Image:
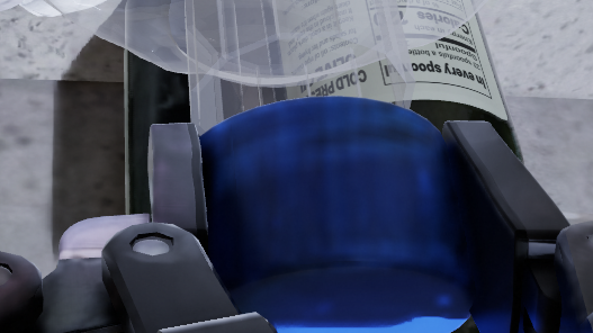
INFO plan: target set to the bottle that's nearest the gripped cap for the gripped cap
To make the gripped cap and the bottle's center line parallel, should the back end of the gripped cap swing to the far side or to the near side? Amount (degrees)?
near side, 7°

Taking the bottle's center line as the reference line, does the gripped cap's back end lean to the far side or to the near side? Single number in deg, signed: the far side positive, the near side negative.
7
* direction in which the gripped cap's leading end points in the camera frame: [-0.01, -0.83, 0.56]
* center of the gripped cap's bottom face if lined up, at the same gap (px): (306, 142)
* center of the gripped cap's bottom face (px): (311, 161)
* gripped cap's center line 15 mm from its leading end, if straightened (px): (324, 243)
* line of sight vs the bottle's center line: 53°

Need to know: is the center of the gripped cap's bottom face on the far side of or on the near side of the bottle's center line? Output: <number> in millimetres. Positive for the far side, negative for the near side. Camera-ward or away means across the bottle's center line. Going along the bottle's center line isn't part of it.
5

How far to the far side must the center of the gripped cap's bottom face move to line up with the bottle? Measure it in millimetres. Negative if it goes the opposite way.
-5
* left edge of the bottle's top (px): (188, 120)

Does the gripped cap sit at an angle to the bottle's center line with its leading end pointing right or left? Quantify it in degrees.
right, 2°
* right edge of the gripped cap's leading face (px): (446, 147)
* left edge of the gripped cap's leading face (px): (182, 174)
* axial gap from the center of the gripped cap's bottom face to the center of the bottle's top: 7 mm
